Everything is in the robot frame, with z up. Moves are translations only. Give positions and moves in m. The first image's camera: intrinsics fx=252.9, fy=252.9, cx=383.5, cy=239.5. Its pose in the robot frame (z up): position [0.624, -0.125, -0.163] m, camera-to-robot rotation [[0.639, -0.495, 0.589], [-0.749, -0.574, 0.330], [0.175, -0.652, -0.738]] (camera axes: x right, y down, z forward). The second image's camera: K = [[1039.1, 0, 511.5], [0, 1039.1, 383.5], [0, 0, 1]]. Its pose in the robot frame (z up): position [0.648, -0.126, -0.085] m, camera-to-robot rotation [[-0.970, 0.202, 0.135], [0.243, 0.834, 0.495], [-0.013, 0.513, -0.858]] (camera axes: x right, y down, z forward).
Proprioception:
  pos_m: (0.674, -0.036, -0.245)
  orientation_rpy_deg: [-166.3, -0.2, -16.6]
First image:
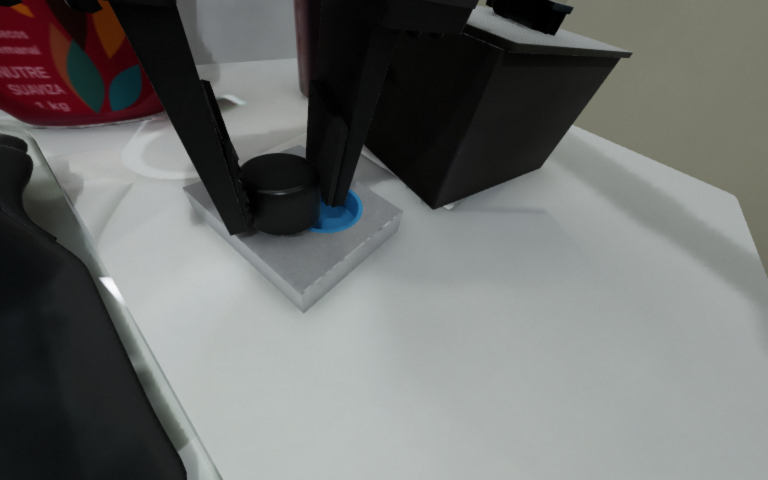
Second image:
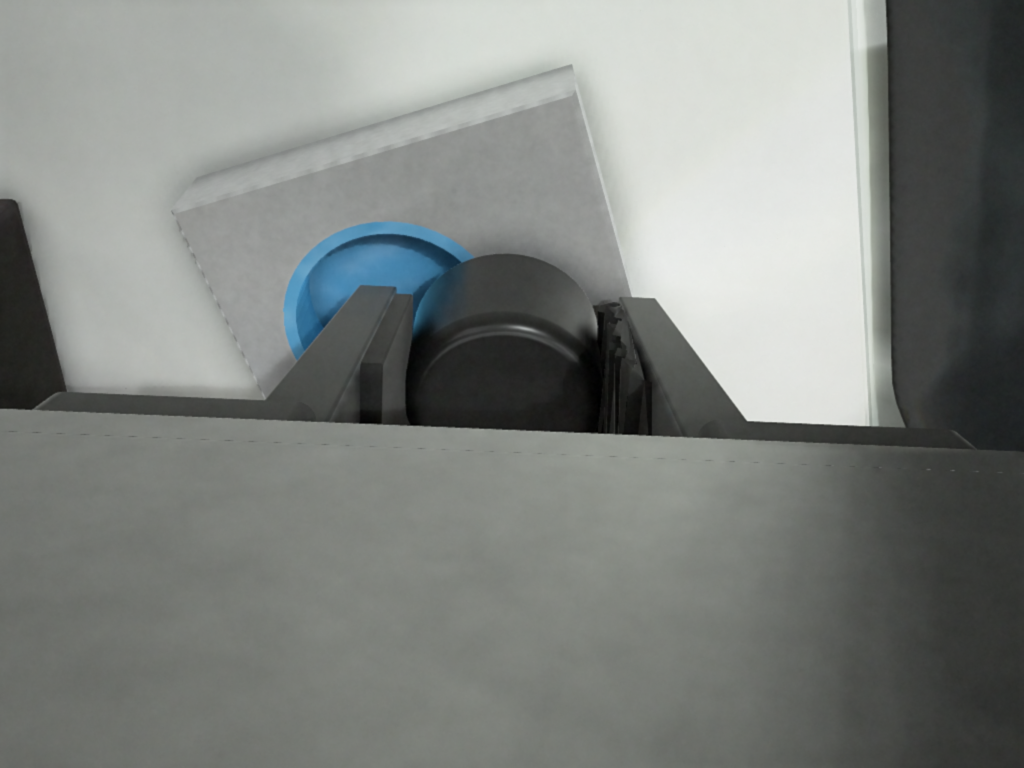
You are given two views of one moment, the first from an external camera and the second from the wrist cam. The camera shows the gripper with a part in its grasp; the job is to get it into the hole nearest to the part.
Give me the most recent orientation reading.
[-166.3, -0.2, -16.6]
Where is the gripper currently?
(0.674, -0.036, -0.245)
